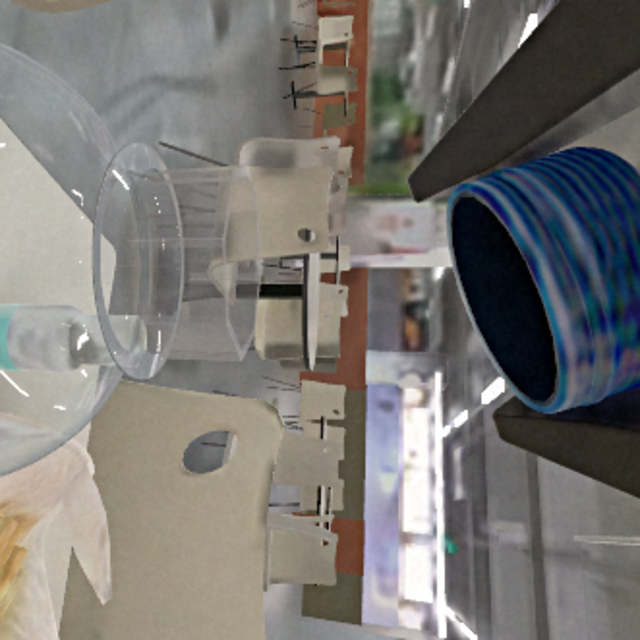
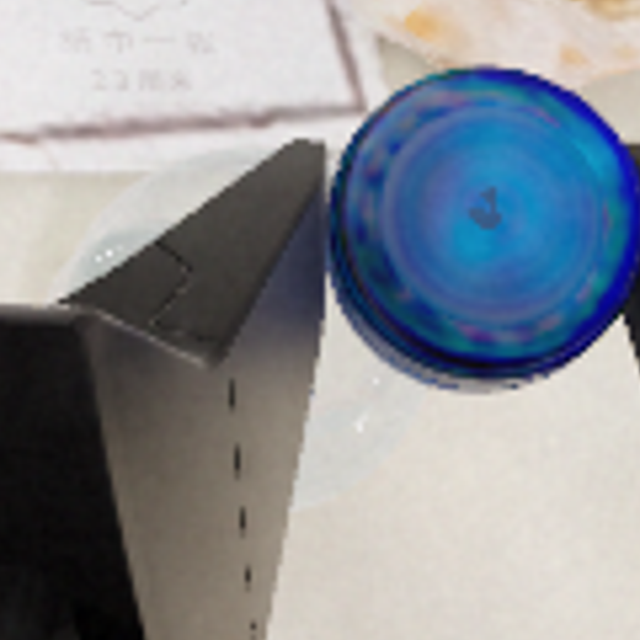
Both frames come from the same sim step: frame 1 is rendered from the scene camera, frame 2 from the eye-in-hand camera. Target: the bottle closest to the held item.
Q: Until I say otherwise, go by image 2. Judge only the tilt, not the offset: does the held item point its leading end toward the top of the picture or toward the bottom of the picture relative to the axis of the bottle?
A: Down

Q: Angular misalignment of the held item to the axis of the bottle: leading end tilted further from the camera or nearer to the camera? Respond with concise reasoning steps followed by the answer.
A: Leading end at [473, 247]
10 mm back along its center line: [486, 226]
If it were straight, that would be at [518, 237]
The difference has a component of 26.9 px nearer to the camera
At about 8.65 px/mm, that's 26.9 / 8.65 = 3.1 mm
Its rear end leans asin(3.1 / 10) = 18° that way, so its leading end points further from the camera
=> Further

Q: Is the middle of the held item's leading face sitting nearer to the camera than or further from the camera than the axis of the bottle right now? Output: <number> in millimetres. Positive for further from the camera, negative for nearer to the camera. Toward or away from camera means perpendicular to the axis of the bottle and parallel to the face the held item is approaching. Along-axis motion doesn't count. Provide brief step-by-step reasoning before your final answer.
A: Image 2: leading end at [473, 247], bottle at [332, 318]
Image 1: leading end at [494, 299], bottle at [244, 262]
Let g be the gap along the axis, d the offset away from image 2's camera, and s the offset downward in image 2
s ≈ -6.0 mm
In image 2 it looks 16.1 mm out along the axis: 0.32 g + 0.94 d + 0.06 s = 16.1
In image 1 it looks 33.7 mm out along the axis: 0.98 g + 0.03 d - 0.19 s = 33.7
Solving: g = 33.0 mm, d = 6.3 mm
=> 6.3
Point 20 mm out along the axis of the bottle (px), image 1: [397, 261]
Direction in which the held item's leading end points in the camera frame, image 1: [-0.93, 0.32, 0.19]
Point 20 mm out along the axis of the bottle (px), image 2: [386, 314]
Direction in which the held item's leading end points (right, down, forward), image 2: [-0.01, 0.34, 0.94]
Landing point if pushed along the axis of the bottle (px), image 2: [366, 270]
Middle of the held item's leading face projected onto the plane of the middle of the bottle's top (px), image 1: [253, 297]

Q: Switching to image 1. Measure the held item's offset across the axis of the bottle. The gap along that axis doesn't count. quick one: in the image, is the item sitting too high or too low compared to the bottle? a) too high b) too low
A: b

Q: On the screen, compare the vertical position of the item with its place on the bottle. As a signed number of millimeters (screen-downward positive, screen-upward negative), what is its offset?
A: +4.9 mm
